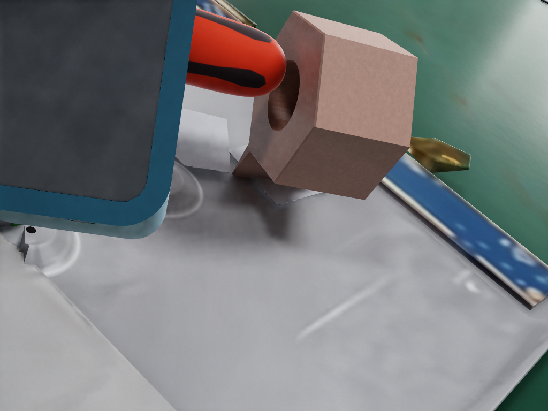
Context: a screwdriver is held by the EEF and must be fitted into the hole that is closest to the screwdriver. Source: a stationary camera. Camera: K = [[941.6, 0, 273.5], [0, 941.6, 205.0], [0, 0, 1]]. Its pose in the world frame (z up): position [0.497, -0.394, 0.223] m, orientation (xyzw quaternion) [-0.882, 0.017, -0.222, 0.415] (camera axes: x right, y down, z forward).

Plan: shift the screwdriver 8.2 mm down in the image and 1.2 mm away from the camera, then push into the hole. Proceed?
Not yet. Tilt the screwdriver's back end 2° down in the image and 5° away from the camera, pivoting on its leading end. Then make that move, and push it straight in.
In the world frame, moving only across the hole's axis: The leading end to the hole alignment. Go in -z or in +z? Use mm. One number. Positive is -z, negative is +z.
7.8
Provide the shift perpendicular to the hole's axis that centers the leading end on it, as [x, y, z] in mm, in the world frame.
[0.0, -3.0, -7.8]
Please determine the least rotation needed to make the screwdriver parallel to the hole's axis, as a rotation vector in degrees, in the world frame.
[0, -5, -4]
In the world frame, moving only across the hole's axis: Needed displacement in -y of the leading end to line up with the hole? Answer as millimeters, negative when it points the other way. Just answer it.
3.0
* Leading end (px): (279, 71)
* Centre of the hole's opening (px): (283, 95)
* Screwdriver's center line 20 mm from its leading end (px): (231, 58)
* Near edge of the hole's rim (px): (297, 99)
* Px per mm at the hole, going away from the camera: 1.1
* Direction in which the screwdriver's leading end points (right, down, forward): [0.85, 0.17, 0.50]
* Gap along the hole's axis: 4.2 mm
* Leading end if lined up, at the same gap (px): (273, 93)
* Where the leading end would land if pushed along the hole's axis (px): (289, 74)
